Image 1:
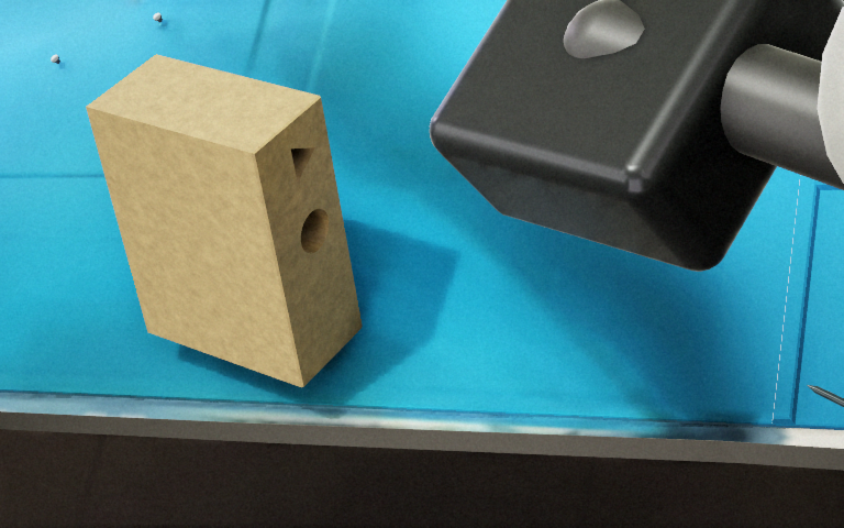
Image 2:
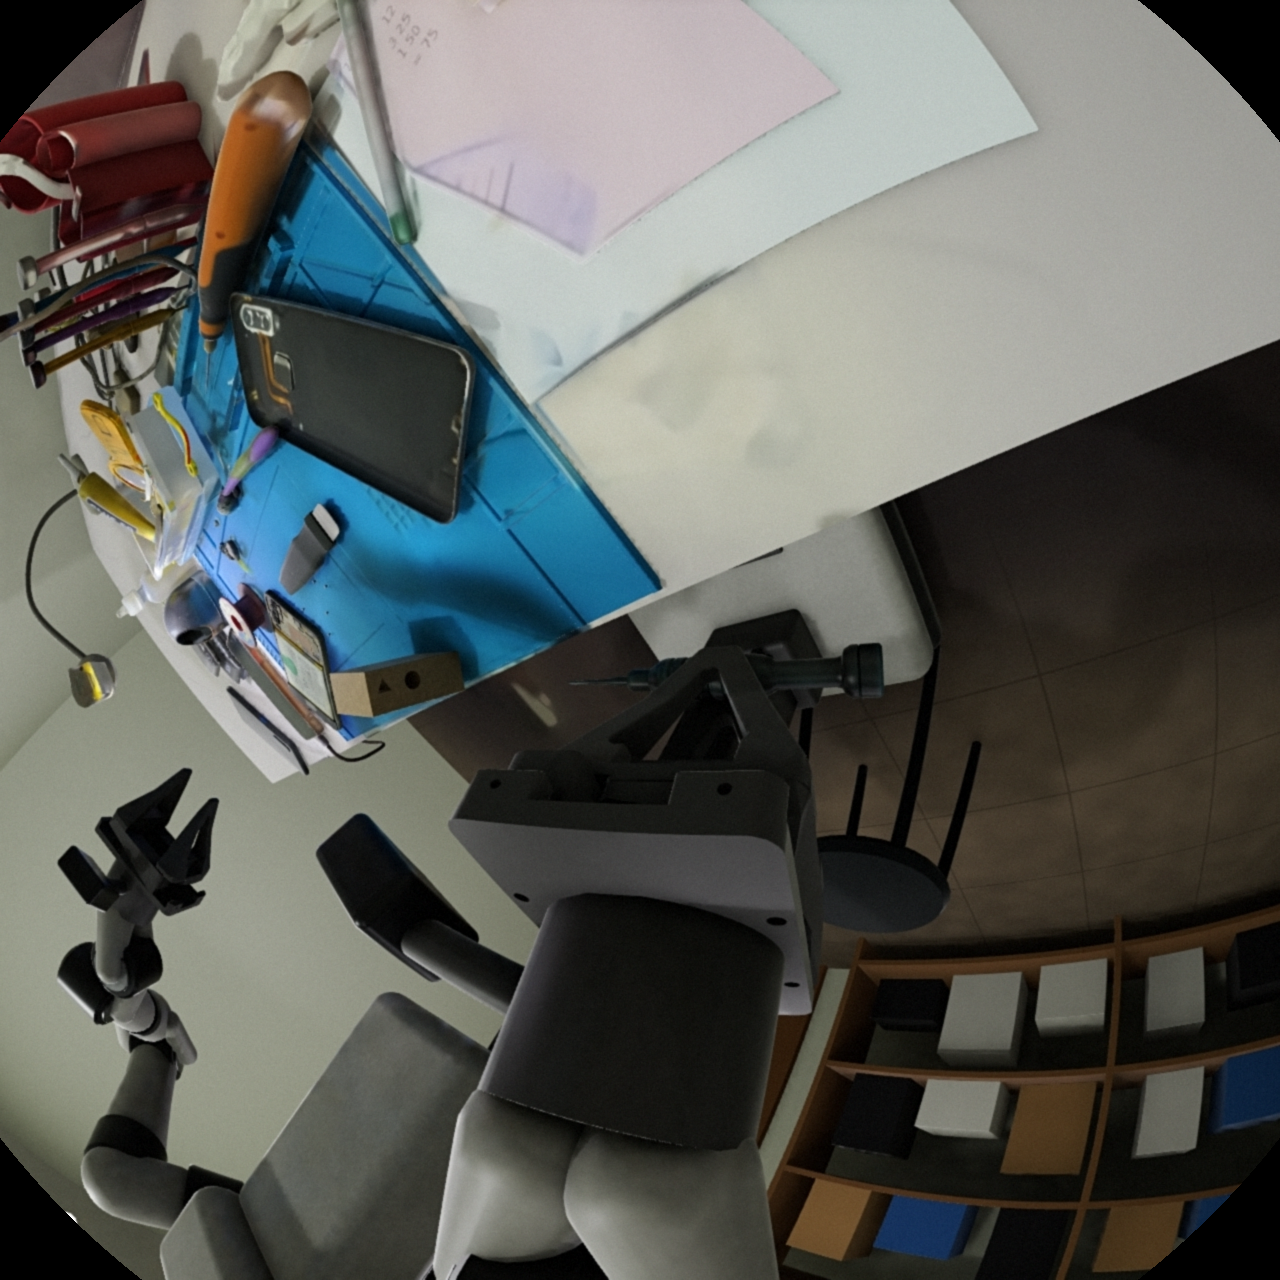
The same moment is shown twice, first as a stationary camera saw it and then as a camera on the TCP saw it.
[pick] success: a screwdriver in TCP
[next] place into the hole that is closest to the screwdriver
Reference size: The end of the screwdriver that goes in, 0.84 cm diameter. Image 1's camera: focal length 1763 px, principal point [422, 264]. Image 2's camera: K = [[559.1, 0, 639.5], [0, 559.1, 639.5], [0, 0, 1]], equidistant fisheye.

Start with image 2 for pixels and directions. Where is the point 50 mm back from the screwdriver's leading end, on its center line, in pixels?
[689, 678]
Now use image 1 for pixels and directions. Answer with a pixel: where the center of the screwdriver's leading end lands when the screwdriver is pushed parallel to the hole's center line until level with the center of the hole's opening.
[308, 233]
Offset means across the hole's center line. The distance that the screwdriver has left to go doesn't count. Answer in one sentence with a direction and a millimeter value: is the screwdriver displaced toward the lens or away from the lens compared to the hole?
It is displaced 2.1 mm toward the lens.
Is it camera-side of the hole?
Yes.
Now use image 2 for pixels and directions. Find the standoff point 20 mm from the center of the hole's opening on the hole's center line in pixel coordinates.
[433, 679]
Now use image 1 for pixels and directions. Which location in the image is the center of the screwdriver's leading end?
[806, 384]
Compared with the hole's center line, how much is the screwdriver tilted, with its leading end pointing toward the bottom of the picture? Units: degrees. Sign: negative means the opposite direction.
-9
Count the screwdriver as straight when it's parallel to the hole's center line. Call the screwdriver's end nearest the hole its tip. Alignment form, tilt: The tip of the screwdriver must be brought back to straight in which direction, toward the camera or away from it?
The tip must be brought back 6° away from the camera.
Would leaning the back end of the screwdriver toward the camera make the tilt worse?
No
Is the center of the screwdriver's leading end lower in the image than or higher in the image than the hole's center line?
lower
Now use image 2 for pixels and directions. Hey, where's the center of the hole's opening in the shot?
[412, 680]
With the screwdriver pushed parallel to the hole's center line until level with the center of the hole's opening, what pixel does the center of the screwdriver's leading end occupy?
[412, 684]
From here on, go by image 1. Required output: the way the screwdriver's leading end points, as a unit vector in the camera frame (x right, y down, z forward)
[-0.82, -0.41, 0.40]
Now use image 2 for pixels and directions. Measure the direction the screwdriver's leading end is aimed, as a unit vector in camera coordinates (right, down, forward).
[-0.91, 0.06, 0.41]
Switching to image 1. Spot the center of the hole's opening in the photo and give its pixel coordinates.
[315, 231]
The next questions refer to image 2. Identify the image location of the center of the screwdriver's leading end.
[567, 682]
